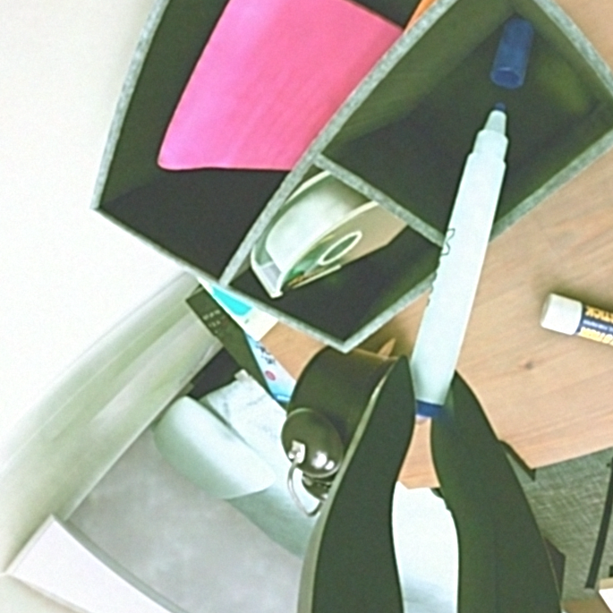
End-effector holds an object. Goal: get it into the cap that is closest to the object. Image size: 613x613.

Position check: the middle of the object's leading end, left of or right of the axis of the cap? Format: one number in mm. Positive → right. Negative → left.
0.4
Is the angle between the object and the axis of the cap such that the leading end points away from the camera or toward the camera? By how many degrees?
away, 3.4°
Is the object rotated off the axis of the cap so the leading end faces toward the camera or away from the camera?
away
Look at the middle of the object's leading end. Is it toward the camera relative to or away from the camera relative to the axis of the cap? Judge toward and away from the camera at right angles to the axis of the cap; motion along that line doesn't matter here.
toward
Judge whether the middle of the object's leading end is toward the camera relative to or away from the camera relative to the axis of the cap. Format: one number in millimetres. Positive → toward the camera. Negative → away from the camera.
5.3
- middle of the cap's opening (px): (506, 78)
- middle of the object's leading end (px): (500, 104)
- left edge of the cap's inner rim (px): (493, 75)
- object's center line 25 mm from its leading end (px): (488, 153)
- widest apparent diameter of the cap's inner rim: 27 px
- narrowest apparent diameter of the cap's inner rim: 16 px
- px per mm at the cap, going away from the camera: 1.3
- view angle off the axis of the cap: 52.4°
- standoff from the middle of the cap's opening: 18.7 mm
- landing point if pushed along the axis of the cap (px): (509, 71)
